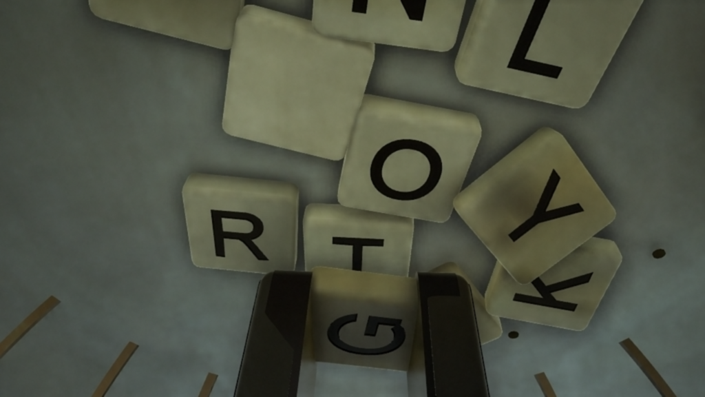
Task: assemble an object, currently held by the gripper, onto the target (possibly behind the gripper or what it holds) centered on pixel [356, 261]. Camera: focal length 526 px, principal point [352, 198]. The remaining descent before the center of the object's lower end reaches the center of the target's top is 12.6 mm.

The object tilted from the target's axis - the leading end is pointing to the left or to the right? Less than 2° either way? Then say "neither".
neither
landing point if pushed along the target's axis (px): [367, 252]
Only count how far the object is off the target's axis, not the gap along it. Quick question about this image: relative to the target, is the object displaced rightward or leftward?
It's displaced rightward.
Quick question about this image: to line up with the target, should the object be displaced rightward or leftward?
It should be displaced leftward.
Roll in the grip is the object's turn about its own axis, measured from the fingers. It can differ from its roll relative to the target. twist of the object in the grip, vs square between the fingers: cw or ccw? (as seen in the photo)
cw
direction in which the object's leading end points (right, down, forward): [0.04, -0.67, 0.74]
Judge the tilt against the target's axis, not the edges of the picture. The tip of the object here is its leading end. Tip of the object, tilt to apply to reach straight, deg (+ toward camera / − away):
-4°
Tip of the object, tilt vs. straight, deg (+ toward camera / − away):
4°
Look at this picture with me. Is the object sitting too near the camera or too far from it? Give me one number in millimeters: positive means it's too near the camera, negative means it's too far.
+2.3 mm
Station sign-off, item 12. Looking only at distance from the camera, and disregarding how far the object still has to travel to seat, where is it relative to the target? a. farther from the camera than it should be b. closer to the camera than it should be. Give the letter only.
b
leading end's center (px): [365, 309]
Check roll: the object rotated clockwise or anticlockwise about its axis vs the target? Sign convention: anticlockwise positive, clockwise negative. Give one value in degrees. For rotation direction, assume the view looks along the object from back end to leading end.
-7
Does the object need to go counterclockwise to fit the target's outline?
Yes
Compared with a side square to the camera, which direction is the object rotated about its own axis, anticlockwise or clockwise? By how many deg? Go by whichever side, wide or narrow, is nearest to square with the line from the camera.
clockwise, 8°
